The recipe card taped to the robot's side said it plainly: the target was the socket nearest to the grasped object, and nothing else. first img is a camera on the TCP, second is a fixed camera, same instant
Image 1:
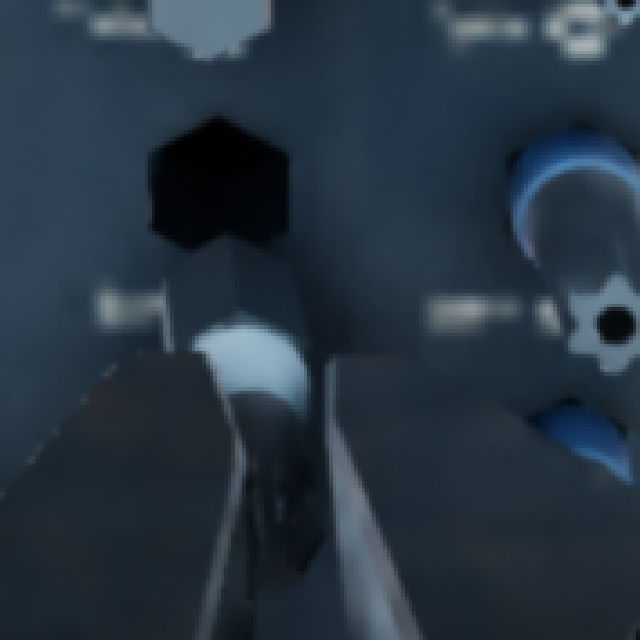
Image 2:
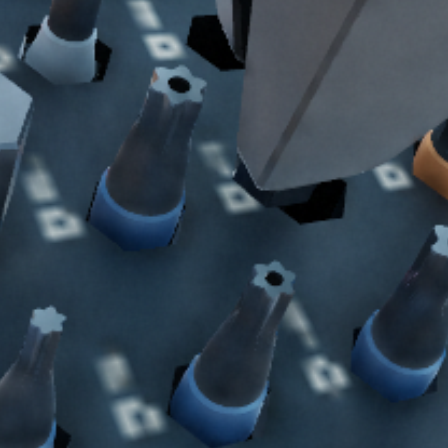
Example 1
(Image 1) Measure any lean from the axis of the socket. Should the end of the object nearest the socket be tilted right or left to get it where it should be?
right
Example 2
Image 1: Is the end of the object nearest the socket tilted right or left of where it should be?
left
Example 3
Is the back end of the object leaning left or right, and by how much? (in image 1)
Right, 6°
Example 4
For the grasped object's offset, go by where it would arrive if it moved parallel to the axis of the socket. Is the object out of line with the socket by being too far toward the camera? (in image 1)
No
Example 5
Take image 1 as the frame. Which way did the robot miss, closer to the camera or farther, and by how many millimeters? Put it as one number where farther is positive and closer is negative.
+4.3 mm
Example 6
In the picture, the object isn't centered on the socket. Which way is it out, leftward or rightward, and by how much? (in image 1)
Rightward, 0.7 mm
